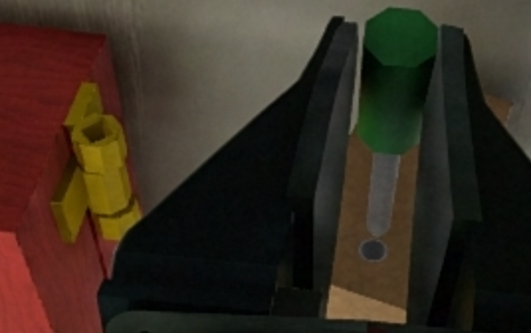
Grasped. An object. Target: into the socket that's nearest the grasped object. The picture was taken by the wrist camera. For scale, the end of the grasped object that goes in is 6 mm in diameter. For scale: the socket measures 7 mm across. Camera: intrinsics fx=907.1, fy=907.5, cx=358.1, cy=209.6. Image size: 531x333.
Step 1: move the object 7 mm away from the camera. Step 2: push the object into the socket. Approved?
Not yet. Tilt the object's rear end 10° away from the camera, pivoting on its leading end. Then make that move, and guide it straight in.
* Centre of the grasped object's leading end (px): (377, 232)
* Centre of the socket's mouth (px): (373, 250)
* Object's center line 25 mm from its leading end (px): (383, 182)
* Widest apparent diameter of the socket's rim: 25 px
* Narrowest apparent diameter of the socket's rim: 20 px
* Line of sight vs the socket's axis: 37°
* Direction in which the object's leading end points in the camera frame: [-0.04, 0.48, 0.87]

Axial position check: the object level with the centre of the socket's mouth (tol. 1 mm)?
No
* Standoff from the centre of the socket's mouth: 17 mm
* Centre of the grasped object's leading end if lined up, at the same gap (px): (377, 212)
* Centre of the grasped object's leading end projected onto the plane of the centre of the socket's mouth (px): (372, 269)
